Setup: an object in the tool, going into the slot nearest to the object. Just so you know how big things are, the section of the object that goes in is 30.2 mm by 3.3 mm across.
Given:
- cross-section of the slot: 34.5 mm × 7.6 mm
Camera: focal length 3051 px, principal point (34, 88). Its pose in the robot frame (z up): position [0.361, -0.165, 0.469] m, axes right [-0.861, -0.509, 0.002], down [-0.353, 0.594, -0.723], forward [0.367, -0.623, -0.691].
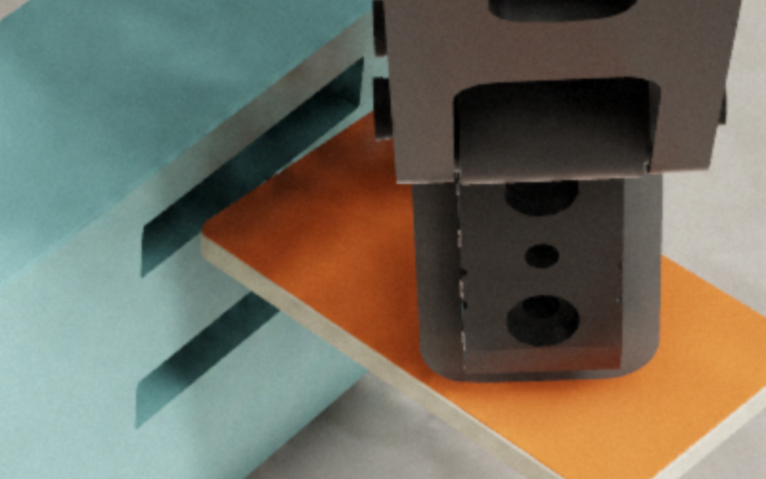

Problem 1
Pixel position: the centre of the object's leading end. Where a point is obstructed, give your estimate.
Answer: (297, 170)
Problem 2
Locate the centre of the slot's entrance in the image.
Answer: (254, 164)
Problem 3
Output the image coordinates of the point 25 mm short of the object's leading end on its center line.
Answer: (483, 289)
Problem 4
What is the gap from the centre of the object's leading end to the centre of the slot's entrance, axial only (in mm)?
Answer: 2.9
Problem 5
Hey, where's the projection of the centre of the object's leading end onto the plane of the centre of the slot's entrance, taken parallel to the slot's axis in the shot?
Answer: (275, 156)
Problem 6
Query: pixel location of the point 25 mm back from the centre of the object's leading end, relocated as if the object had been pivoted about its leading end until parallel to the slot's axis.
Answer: (491, 295)
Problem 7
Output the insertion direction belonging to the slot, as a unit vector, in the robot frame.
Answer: [0.97, -0.23, 0.00]
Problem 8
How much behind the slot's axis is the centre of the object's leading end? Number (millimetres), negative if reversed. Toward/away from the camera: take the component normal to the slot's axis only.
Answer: 3.1
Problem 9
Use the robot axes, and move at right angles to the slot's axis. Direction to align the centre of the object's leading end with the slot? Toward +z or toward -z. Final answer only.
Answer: +z
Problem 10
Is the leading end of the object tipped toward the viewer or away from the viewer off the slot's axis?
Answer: Away
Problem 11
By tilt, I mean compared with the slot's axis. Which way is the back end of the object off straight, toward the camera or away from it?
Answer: Toward the camera, by 6°.
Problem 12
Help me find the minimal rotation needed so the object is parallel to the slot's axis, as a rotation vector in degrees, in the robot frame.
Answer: [-1, -4, 3]
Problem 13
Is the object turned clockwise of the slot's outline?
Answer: Yes.
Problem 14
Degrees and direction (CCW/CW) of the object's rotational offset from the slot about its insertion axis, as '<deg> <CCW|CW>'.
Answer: 2 CW
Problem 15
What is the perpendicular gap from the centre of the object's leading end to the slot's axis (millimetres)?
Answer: 3.6
